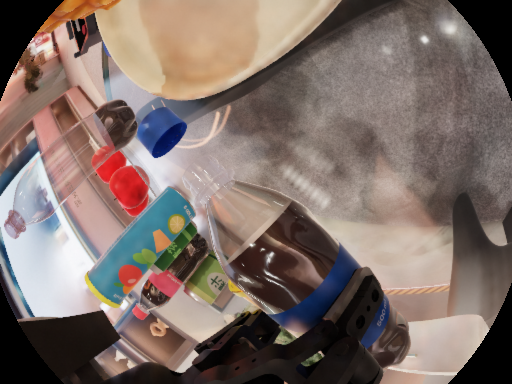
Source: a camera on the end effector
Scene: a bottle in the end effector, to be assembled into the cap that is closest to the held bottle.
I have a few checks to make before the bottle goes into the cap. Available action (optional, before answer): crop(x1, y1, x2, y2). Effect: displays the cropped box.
crop(120, 50, 350, 280)
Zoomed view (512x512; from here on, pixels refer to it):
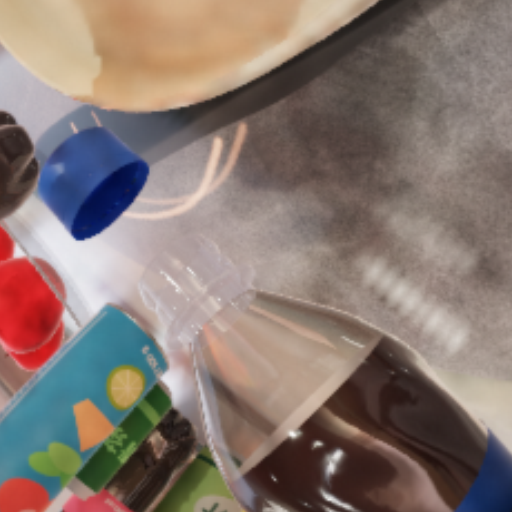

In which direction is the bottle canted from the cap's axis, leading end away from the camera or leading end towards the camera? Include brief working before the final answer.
If it were straight, the bottle would be seen about 80° from end-on
It's seen about 67° from end-on
Its back end leans 80 - 67 = 13° towards the camera, so its leading end points away from the camera
=> away
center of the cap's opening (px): [102, 192]
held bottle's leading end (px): [171, 265]
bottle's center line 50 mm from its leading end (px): [290, 392]
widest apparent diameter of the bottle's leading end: 87 px
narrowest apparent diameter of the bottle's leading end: 34 px
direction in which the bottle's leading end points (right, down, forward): [-0.70, -0.71, 0.10]
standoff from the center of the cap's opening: 31.0 mm
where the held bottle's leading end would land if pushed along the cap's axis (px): [103, 196]
